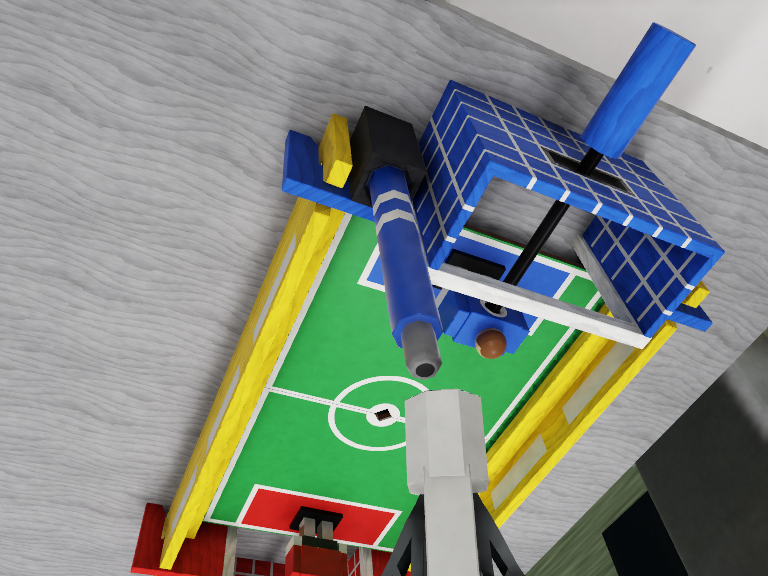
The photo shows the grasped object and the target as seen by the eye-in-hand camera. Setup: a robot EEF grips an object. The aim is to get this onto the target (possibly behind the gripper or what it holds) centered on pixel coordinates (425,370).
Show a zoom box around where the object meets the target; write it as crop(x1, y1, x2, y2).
crop(300, 320, 540, 560)
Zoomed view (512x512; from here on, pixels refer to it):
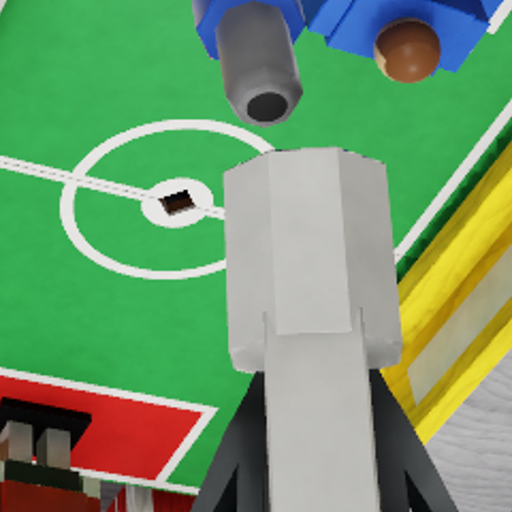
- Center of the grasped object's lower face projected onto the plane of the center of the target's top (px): (286, 93)

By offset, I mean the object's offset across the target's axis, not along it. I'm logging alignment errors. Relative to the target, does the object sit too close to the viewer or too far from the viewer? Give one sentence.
It sits too close to the viewer.

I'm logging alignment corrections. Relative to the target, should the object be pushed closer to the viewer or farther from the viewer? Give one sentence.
It should be pushed farther from the viewer.
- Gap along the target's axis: 12 mm
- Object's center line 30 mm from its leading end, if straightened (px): (362, 443)

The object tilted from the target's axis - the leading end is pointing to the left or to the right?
Right

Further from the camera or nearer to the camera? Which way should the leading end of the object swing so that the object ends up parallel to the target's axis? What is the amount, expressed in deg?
Further, 20°
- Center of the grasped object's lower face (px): (304, 177)
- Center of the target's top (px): (267, 107)
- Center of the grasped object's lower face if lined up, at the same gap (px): (284, 192)
